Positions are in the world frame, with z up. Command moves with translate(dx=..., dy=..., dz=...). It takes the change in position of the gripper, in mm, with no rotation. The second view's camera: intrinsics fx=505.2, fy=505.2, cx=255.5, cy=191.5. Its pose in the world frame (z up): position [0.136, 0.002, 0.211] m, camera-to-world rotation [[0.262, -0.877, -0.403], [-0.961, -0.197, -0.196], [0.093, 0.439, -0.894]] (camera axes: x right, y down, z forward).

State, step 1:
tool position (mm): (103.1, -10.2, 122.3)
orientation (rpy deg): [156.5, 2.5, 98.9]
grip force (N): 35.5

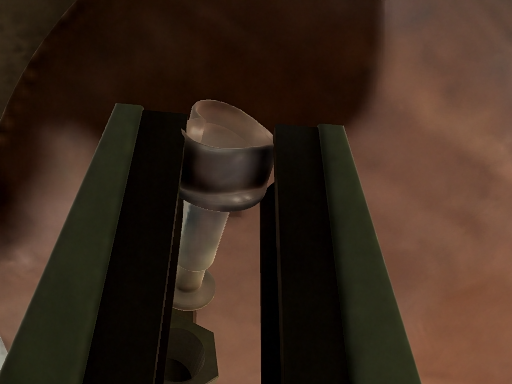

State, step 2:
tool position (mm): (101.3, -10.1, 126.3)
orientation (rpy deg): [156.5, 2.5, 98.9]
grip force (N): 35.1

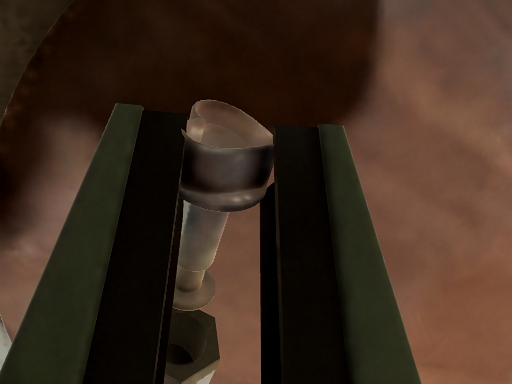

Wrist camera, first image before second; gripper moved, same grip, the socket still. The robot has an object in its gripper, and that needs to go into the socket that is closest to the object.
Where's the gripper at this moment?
(101.3, -10.1, 126.3)
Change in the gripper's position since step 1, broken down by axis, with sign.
(-1.8, 0.1, 4.0)
